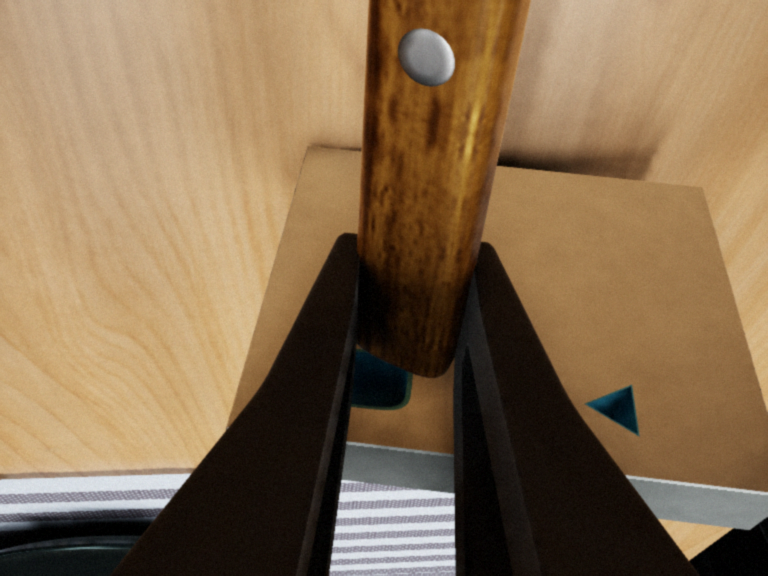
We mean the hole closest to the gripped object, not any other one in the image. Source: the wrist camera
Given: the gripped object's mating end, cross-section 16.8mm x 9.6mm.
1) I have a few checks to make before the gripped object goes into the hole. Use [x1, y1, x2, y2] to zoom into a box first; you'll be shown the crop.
[170, 50, 620, 500]
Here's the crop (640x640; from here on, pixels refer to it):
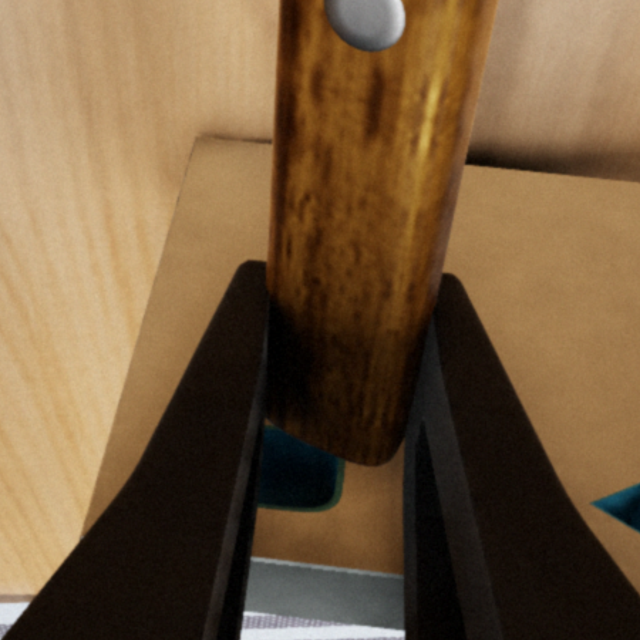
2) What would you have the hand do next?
Turn the gripped object 20 degrees anticlockwise, as seen from its tail end. Move the gripped object 8.0 mm to the left and 0.8 mm further from the camera. Then push it straight in.
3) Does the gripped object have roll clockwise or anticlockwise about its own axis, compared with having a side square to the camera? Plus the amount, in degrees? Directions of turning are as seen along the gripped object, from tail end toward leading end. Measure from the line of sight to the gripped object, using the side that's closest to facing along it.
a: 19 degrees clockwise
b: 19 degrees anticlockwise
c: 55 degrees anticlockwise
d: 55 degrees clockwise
a
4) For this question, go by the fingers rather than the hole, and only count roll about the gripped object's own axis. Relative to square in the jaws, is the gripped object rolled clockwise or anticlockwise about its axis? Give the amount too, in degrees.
clockwise, 24 degrees
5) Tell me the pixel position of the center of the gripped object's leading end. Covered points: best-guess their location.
(333, 428)
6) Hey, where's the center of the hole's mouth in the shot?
(265, 465)
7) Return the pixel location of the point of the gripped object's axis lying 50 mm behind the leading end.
(379, 61)
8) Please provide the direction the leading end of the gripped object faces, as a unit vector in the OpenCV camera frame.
[-0.05, 0.63, 0.77]
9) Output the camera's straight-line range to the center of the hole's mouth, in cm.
12.1 cm
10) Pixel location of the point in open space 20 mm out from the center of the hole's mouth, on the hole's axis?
(267, 369)
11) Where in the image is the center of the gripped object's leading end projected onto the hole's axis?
(266, 417)
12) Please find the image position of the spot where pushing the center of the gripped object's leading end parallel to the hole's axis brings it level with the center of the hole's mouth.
(328, 475)
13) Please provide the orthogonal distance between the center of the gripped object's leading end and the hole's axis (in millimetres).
8.0 mm
